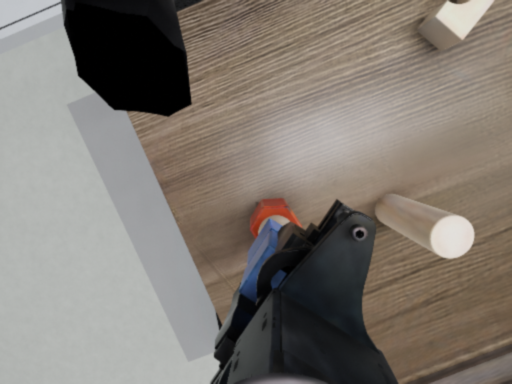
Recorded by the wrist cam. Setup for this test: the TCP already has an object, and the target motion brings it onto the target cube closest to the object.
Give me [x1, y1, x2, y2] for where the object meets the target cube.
[210, 210, 340, 340]
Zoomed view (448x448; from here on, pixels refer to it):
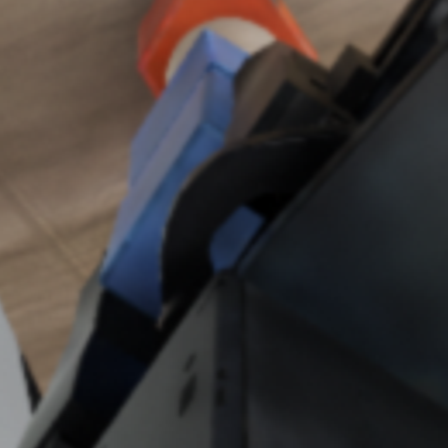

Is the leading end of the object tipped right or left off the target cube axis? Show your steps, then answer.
Leading end at [235, 183]
20 mm back along its center line: [235, 230]
If it were straight, that would be at [245, 232]
The difference has a component of 10.0 px left
At about 6.68 px/mm, that's 10.0 / 6.68 = 1.5 mm
Its rear end leans asin(1.5 / 20) = 4° that way, so its leading end points right
Final answer: Right

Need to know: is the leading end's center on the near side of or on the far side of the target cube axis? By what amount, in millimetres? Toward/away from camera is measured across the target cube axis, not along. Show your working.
Leading end at [235, 183], target cube at [234, 168]
Gap along the axis ≈ 12.0 mm
Pushed straight on, it lands at [229, 159]
Its miss has a component of 9.3 px to the near side
Scale that way ≈ 5.36 px/mm
Offset = 9.3 / 5.36 = 1.7 mm
Final answer: 1.7 mm to the near side

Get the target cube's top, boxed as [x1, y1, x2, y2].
[124, 59, 345, 274]

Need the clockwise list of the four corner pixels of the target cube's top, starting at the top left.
[212, 59], [345, 139], [256, 274], [124, 196]

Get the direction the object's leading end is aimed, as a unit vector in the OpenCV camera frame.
[0.07, -0.12, 0.99]

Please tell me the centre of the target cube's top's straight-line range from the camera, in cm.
19.7 cm
